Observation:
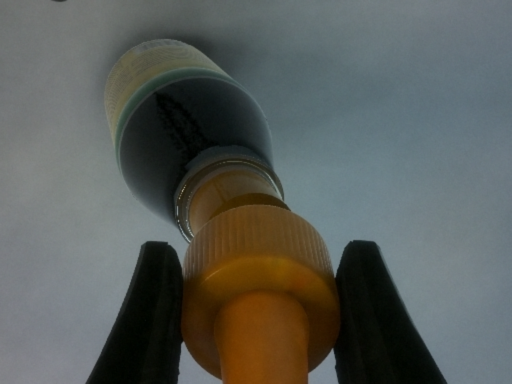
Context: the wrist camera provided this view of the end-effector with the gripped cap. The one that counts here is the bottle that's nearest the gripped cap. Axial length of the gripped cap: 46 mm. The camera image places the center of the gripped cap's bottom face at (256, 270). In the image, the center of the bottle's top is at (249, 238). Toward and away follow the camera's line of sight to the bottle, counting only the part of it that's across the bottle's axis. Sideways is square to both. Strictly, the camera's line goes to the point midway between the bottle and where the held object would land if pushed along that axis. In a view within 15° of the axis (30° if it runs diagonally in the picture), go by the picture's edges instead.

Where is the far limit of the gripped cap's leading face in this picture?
(287, 324)
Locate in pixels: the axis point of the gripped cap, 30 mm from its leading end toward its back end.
(264, 364)
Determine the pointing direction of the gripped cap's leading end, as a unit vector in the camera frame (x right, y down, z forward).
[-0.04, -0.39, 0.92]
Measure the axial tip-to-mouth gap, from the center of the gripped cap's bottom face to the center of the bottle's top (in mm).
22 mm
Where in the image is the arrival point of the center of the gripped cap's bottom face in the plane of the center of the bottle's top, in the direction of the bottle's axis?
(230, 224)
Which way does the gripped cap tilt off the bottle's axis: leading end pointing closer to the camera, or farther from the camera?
farther
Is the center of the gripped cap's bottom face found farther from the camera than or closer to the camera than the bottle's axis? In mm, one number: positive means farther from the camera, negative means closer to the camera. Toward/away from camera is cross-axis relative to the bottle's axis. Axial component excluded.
-7
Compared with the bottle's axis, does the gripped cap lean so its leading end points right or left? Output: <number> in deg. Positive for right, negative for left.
12.7
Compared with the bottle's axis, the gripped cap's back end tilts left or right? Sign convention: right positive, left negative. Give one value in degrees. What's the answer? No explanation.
-12.7
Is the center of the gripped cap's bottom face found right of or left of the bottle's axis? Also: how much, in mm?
left, 2 mm
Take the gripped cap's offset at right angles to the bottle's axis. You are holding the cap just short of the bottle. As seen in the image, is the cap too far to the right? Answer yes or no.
No
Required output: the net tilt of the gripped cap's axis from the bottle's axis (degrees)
14.7°
